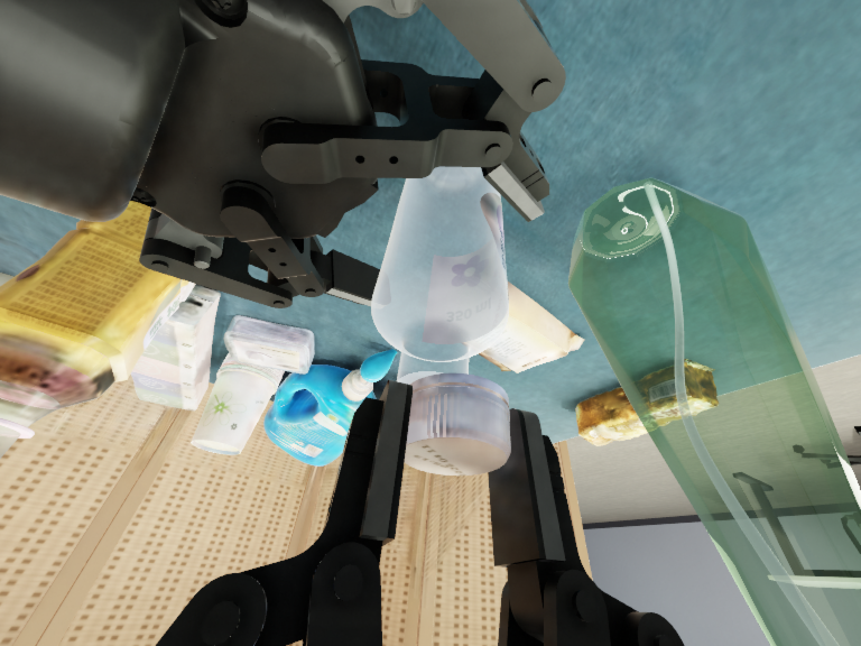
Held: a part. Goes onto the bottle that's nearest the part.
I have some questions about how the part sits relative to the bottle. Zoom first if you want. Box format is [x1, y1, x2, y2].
[370, 310, 560, 500]
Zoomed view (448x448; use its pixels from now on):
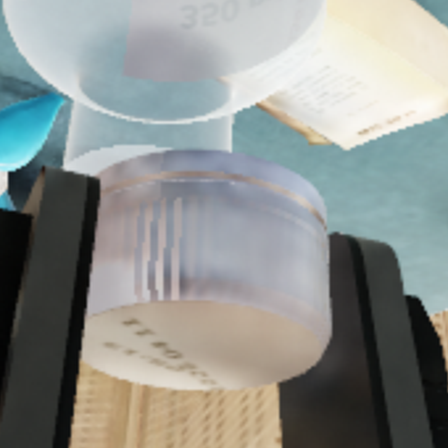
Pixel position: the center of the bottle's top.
(144, 187)
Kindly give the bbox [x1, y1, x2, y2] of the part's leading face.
[75, 148, 325, 270]
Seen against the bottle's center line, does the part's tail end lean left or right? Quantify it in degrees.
right, 1 degree
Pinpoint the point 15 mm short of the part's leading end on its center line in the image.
(197, 330)
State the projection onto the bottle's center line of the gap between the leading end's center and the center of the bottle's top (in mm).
8 mm
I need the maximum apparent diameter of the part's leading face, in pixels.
250 px
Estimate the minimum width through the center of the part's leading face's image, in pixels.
121 px
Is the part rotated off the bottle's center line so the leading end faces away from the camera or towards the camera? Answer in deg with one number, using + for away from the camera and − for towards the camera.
3
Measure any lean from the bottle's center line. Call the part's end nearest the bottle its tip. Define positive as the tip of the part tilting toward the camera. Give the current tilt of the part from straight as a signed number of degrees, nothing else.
-3
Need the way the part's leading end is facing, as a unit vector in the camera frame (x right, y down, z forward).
[0.06, -0.75, 0.66]
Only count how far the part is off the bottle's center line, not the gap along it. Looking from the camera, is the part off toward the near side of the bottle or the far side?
Near side
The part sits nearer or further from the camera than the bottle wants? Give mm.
Nearer, 8 mm.
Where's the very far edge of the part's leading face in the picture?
(192, 269)
